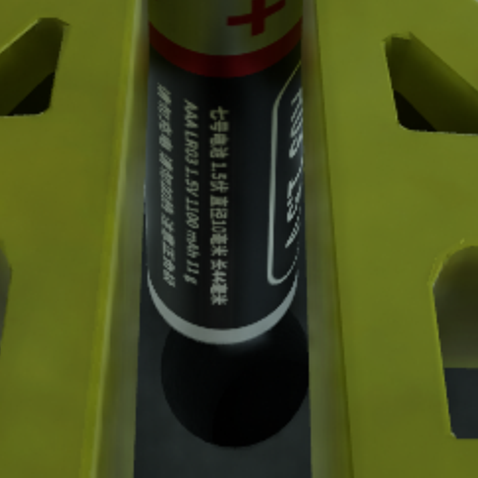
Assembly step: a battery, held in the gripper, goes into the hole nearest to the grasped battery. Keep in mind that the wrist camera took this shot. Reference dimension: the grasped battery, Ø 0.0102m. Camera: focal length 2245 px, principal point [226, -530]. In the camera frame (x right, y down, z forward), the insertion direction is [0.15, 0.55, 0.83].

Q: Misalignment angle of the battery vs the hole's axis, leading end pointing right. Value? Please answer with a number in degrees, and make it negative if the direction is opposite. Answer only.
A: -8
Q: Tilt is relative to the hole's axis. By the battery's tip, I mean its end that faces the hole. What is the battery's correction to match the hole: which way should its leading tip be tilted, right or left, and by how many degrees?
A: Right, 8 degrees
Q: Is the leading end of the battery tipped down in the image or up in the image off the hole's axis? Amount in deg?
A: Down, 15°
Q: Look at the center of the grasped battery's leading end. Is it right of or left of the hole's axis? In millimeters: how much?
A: Right, 3 mm
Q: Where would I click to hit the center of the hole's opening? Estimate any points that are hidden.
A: [235, 365]
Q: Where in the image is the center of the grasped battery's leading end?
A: [222, 279]
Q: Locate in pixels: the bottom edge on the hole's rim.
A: [235, 447]
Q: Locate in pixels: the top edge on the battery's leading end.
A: [222, 212]
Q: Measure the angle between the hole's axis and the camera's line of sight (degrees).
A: 14°
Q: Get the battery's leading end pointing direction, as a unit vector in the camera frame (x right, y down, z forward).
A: [0.00, 0.75, 0.66]
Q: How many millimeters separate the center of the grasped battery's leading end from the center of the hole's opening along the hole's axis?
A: Hard to tell when looking along the axis: about 14 to 34 mm. A side view would settle it.
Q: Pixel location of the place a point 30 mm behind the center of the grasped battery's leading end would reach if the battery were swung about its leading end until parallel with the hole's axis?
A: [144, 150]
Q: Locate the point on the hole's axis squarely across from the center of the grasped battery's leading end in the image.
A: [177, 278]
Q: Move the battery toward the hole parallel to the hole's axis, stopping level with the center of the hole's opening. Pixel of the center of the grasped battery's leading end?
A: [275, 367]
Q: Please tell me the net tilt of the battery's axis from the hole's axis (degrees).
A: 17°
